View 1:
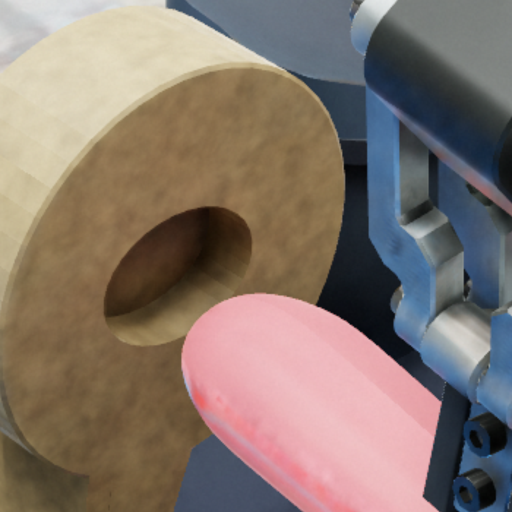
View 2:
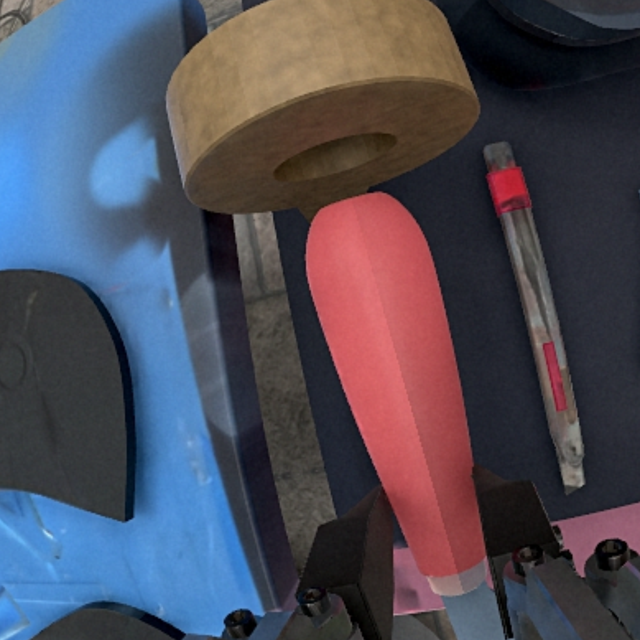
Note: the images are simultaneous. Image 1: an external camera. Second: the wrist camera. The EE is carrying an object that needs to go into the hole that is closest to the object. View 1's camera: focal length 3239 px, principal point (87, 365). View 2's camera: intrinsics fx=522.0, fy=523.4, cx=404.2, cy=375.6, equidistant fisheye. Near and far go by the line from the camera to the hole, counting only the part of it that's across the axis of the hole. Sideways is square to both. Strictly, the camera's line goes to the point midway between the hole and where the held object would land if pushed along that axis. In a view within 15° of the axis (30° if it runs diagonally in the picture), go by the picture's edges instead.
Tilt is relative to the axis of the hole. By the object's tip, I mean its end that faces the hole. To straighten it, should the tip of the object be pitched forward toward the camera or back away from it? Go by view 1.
The tip should be pitched back away from the camera.
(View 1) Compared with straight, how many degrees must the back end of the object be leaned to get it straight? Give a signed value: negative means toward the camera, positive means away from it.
-3°
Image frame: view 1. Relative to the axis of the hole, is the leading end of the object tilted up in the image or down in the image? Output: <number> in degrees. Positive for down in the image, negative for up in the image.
-4
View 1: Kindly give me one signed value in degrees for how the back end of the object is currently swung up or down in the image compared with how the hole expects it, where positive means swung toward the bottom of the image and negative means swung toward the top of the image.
+4°
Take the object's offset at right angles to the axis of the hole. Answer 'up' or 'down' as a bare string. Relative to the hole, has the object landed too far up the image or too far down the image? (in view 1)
down
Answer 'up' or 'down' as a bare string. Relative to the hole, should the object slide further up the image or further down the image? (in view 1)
up
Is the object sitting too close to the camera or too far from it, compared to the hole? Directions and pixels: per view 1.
Too far
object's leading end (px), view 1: (221, 329)
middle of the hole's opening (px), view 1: (179, 276)
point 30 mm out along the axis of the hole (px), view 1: (305, 359)
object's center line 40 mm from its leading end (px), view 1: (391, 462)
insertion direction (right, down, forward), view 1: [-0.64, -0.44, 0.63]
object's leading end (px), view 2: (349, 200)
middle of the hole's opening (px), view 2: (335, 157)
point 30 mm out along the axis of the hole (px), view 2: (370, 272)
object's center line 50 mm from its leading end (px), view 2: (407, 389)
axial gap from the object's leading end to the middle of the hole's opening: 0.010 m
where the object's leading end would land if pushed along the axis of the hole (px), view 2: (338, 163)
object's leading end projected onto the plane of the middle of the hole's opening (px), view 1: (178, 301)
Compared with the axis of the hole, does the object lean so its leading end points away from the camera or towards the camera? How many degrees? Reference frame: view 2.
towards, 5°
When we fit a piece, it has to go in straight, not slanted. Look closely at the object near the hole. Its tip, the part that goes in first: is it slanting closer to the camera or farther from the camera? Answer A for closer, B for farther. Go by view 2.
A
